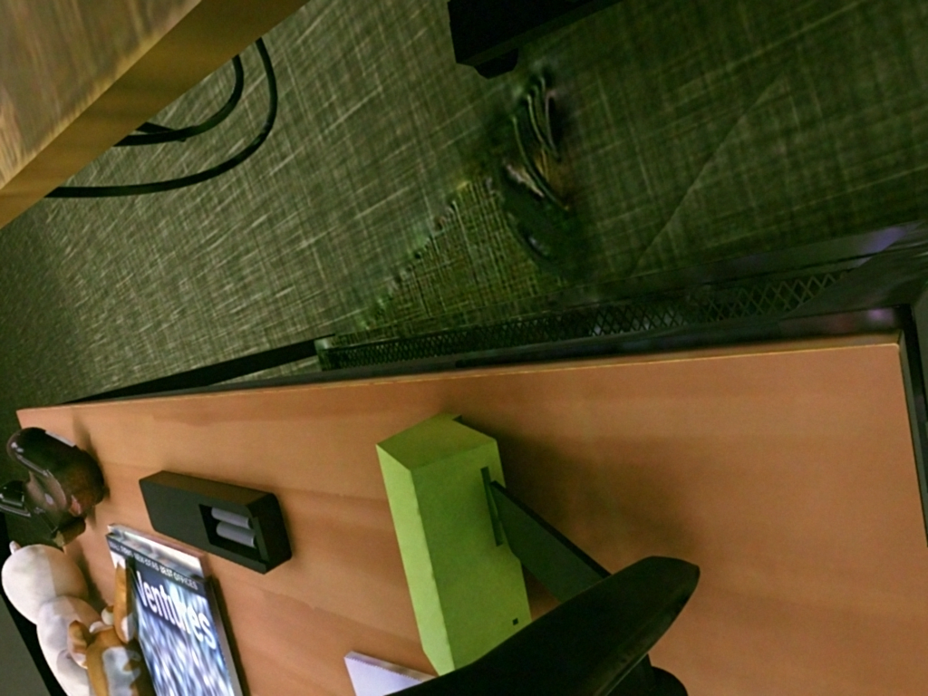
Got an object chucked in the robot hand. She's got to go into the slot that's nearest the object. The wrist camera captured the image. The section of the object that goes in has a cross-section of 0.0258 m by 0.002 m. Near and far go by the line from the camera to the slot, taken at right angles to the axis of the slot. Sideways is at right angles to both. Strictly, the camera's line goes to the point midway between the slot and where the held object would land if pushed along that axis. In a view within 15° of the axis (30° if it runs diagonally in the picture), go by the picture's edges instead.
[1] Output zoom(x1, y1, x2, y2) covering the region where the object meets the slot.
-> zoom(440, 410, 660, 630)
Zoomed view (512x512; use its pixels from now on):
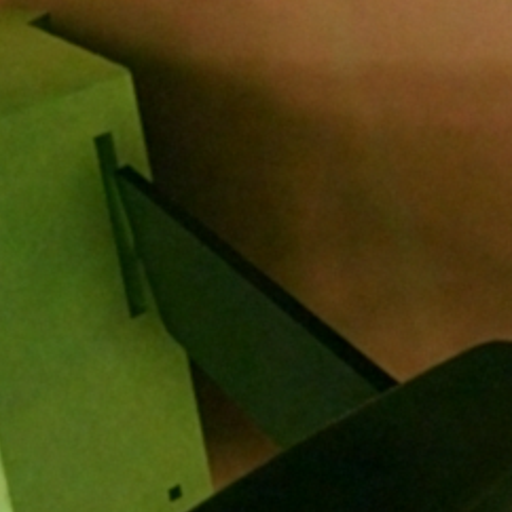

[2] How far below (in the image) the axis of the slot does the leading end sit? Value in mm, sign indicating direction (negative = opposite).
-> 0.5

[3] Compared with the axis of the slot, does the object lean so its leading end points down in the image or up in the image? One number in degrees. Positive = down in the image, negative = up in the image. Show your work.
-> Leading end at (143, 246)
30 mm back along its center line: (255, 349)
If it were straight, that would be at (268, 332)
The difference has a component of 20.5 px down in the image
At about 9.04 px/mm, that's 20.5 / 9.04 = 2.3 mm
Its back end leans asin(2.3 / 30) = 4° that way, so its leading end points up in the image
=> -4

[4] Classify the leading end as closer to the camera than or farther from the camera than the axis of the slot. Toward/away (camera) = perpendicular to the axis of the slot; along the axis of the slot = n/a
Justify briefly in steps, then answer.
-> Leading end at (143, 246), slot at (120, 226)
Gap along the axis ≈ 2.2 mm
Pushed straight in, it lands at (136, 240)
Its miss has a component of 20.8 px farther from the camera
Scale that way ≈ 6.32 px/mm
Offset = 20.8 / 6.32 = 3.3 mm
=> farther

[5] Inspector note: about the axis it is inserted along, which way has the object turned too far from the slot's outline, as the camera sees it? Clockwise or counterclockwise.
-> counterclockwise

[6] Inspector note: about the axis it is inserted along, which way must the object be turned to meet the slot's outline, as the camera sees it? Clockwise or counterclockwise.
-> clockwise

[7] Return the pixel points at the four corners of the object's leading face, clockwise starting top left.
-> (109, 166), (122, 160), (176, 322), (164, 329)

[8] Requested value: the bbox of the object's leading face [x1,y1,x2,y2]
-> [109, 160, 176, 329]

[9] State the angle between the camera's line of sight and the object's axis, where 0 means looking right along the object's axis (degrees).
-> 34 deg

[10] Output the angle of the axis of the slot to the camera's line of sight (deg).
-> 33 deg
